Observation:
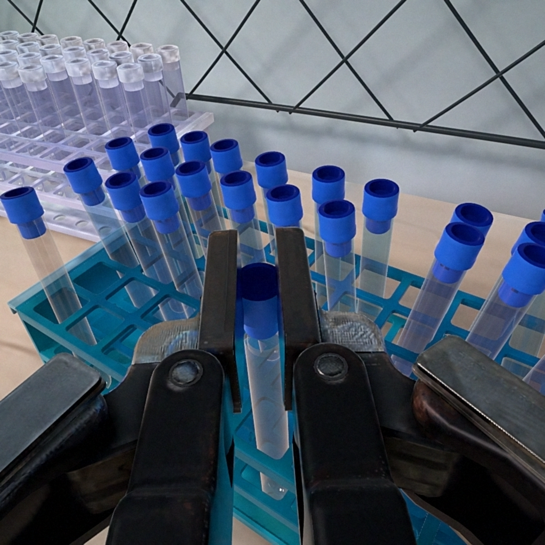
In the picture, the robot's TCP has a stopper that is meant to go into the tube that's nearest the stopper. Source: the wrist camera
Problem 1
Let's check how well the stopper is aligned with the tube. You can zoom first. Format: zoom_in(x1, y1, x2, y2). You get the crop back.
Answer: zoom_in(210, 230, 370, 390)
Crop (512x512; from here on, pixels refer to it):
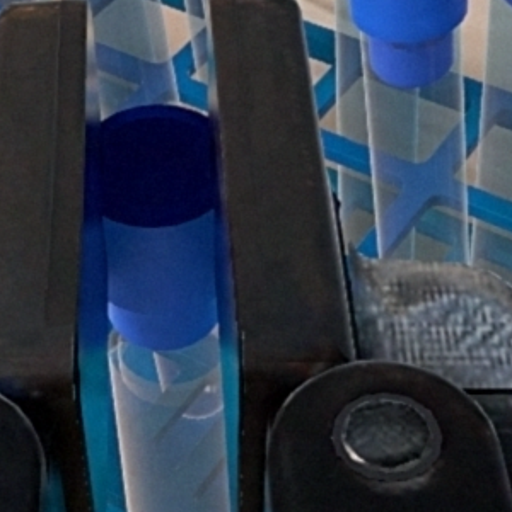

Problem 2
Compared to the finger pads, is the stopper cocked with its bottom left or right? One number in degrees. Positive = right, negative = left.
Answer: 1

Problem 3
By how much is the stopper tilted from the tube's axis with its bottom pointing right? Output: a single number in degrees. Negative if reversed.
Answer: 0

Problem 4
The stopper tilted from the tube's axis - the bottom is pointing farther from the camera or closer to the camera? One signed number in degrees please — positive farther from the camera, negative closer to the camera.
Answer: 6

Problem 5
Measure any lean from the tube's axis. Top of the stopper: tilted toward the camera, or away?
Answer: Toward

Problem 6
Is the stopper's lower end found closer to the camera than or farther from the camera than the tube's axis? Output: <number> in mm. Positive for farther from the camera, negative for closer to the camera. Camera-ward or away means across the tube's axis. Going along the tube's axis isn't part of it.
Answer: -2.7

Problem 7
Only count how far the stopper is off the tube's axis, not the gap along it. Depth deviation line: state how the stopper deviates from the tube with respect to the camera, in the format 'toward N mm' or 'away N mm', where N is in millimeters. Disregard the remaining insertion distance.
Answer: toward 2.7 mm

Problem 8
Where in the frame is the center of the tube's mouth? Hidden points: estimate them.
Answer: (172, 342)

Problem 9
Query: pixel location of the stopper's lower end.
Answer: (166, 309)

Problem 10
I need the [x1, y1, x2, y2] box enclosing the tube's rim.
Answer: [118, 302, 227, 384]

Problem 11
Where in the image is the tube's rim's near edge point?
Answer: (176, 384)

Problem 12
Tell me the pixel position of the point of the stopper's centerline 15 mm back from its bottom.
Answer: (157, 195)

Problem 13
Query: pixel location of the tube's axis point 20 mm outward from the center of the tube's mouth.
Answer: (159, 178)

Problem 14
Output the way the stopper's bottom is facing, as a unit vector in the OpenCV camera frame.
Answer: [0.03, 0.69, 0.73]

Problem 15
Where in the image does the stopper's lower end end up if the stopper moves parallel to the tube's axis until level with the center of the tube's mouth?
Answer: (170, 364)

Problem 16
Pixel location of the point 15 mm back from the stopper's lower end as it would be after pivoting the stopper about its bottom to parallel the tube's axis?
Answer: (155, 181)
